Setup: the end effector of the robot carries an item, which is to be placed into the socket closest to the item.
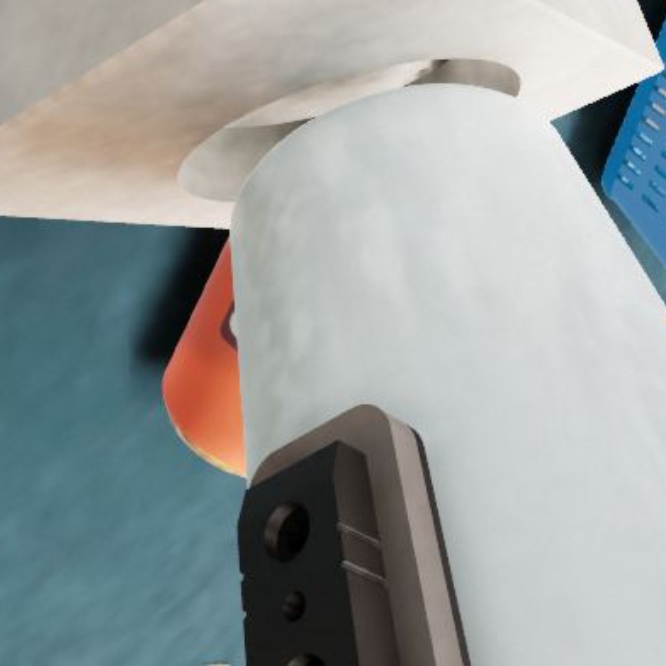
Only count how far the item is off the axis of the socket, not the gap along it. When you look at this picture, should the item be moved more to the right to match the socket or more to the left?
left
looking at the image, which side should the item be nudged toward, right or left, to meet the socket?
left
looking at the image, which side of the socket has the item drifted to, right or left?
right
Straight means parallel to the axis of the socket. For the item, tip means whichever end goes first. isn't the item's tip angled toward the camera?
no
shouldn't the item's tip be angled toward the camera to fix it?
yes
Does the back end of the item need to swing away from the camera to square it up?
Yes
